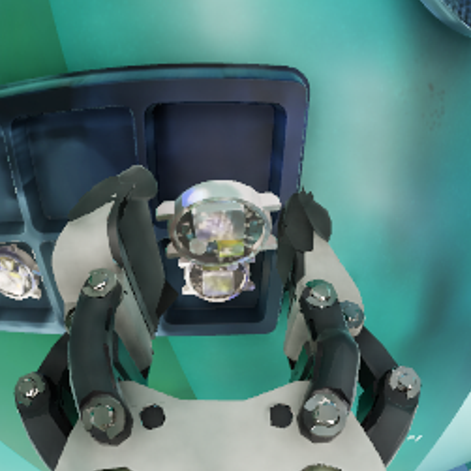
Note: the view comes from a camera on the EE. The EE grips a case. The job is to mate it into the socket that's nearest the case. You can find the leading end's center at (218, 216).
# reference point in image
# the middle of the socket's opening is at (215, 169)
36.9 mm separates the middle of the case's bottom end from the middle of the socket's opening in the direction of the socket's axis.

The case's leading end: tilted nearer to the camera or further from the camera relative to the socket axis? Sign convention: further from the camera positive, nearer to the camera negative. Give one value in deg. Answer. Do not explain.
-15

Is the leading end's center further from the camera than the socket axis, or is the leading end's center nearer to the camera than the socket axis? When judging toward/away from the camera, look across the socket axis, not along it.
further

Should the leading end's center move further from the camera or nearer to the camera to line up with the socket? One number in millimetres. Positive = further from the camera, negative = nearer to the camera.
-5
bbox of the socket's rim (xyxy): [144, 104, 286, 229]
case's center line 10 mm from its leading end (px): (220, 235)
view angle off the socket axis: 20 deg
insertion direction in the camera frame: [-0.06, -0.57, 0.82]
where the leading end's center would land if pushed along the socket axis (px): (215, 179)
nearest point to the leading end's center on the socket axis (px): (218, 204)
